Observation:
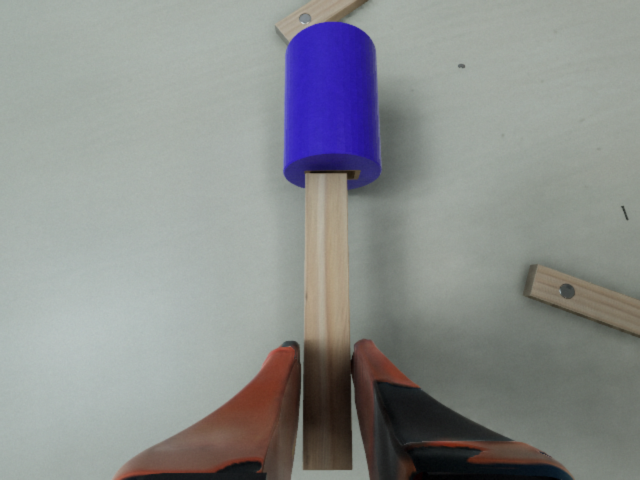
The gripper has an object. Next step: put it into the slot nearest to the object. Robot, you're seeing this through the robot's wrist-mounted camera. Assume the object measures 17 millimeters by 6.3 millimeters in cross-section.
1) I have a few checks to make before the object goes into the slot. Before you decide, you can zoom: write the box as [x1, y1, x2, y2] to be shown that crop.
[220, 120, 440, 340]
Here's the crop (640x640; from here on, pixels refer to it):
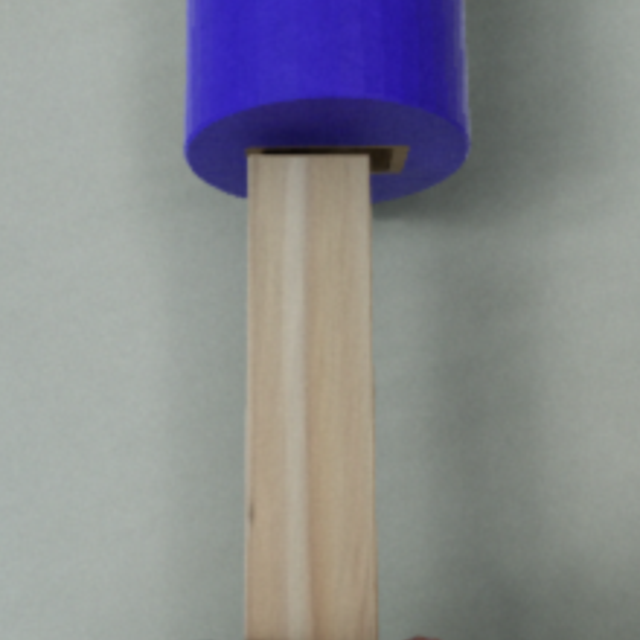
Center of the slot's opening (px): [326, 160]
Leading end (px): [308, 161]
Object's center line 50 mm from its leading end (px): [310, 518]
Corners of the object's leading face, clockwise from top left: [248, 152], [370, 152], [366, 170], [250, 170]
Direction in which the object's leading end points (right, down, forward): [0.00, -0.98, 0.19]
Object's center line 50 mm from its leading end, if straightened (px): [313, 518]
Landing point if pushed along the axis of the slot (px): [308, 143]
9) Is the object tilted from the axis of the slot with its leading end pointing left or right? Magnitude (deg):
Right, 0.4 degrees
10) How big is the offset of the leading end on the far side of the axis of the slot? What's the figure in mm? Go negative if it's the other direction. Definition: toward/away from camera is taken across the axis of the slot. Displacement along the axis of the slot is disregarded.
-6.4
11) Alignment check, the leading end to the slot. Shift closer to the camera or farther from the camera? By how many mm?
Farther, 6.4 mm
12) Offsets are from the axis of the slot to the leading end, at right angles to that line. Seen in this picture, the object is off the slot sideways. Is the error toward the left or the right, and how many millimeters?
Toward the left, 2.6 mm
